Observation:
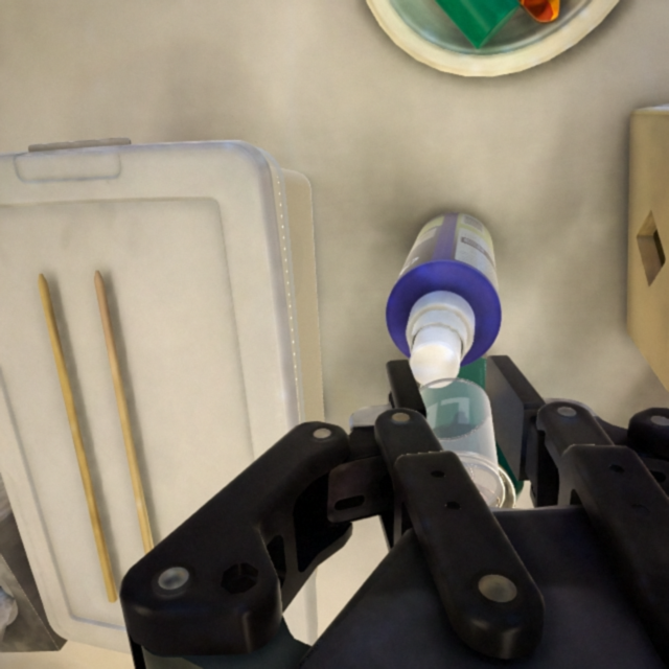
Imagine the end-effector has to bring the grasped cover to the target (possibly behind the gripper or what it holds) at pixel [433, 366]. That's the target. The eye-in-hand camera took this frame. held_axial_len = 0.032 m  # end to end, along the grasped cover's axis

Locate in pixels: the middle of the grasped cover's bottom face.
(447, 409)

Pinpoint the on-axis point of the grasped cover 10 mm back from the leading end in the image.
(452, 432)

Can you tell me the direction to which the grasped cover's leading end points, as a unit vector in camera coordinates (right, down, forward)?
[0.02, -0.56, 0.83]

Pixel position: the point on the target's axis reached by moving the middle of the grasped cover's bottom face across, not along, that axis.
(428, 400)

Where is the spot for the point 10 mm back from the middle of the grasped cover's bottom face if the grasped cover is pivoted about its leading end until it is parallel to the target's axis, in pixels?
(446, 426)

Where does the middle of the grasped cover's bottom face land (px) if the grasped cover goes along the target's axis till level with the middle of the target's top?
(450, 374)

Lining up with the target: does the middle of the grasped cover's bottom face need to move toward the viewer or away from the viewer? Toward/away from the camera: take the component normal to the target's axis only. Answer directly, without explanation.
Toward

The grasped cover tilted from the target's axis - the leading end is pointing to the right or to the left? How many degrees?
Left, 12°

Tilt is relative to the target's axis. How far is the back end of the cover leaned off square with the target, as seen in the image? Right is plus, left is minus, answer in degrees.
12°

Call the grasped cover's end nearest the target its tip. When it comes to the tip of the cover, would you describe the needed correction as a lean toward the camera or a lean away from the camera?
Away

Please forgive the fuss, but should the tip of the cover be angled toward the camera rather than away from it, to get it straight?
No

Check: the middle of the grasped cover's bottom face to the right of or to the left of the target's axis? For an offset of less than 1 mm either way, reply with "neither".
Right

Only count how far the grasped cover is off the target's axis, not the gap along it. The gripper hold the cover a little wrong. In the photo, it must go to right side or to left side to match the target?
Left side
